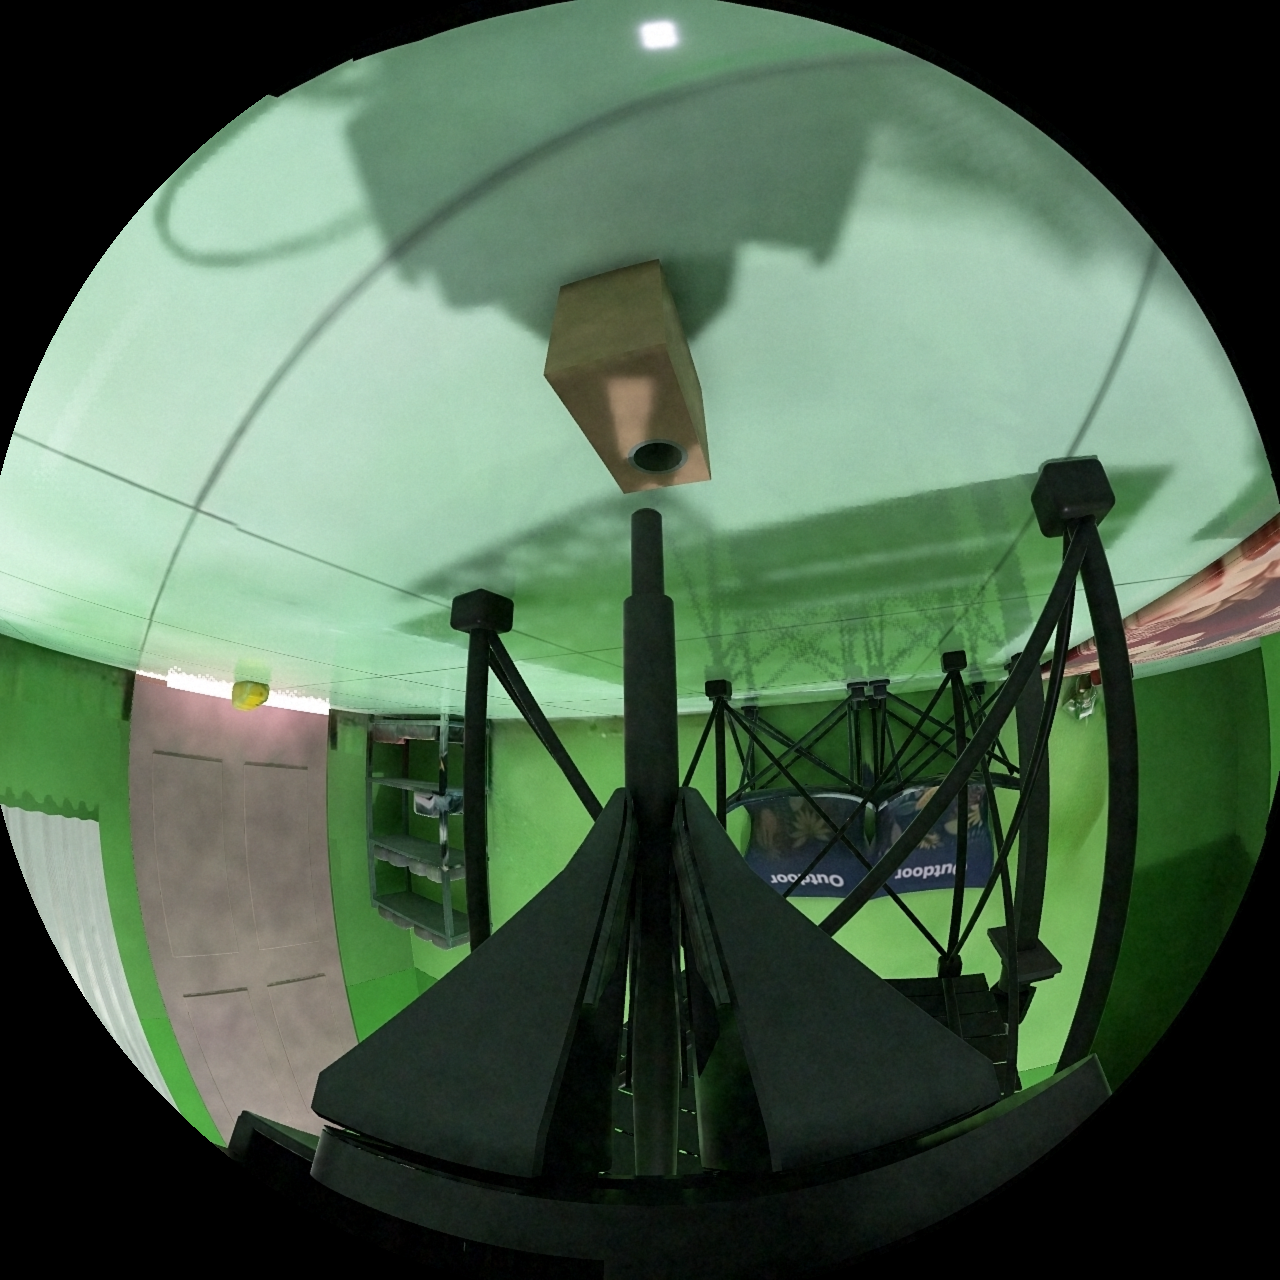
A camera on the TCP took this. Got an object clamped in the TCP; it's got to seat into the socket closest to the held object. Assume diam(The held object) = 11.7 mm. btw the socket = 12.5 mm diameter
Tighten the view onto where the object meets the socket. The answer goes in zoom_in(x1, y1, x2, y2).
zoom_in(500, 410, 780, 690)
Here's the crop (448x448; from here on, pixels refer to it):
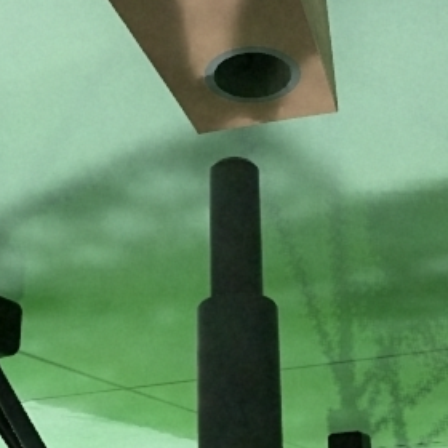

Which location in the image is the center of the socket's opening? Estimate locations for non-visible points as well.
(252, 76)

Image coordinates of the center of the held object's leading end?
(233, 167)

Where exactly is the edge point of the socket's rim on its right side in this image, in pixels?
(291, 75)

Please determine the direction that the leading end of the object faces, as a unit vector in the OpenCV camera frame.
[-0.02, -0.97, 0.23]

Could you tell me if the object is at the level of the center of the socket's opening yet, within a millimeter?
No

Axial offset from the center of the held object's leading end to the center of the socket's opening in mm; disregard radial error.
16 mm

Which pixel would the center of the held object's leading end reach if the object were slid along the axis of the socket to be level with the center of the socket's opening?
(232, 86)

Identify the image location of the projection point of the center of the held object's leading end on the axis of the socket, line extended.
(255, 157)

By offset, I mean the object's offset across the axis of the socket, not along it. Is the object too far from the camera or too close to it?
Too far from the camera, by 3 mm.

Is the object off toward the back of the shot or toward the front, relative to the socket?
Toward the back

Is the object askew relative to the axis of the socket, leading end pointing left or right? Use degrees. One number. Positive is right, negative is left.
0
